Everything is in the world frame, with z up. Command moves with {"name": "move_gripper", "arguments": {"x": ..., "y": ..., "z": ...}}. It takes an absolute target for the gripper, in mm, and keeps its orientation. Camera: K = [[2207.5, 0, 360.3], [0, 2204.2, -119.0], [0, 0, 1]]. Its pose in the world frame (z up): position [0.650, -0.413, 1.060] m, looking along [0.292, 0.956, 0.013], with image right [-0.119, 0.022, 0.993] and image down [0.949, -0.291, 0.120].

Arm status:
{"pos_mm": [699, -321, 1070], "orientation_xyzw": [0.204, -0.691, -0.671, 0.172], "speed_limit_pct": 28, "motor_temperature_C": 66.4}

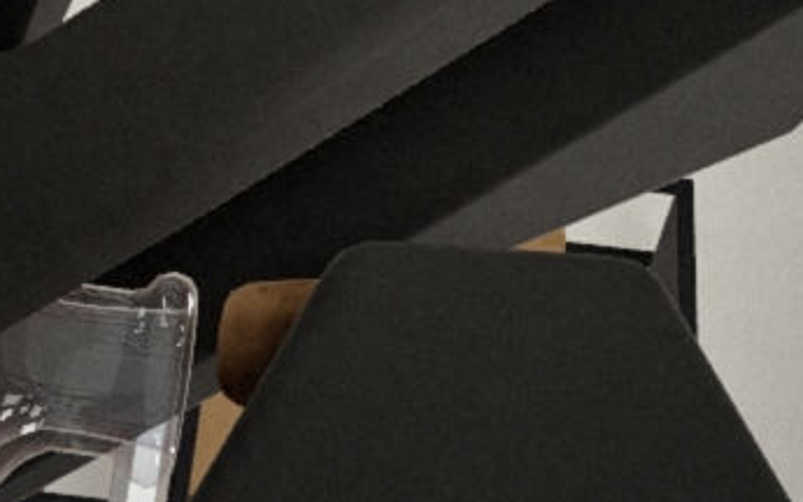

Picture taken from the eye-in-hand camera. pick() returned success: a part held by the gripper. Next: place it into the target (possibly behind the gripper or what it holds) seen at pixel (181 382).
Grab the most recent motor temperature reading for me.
66.4 C
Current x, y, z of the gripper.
[699, -321, 1070]
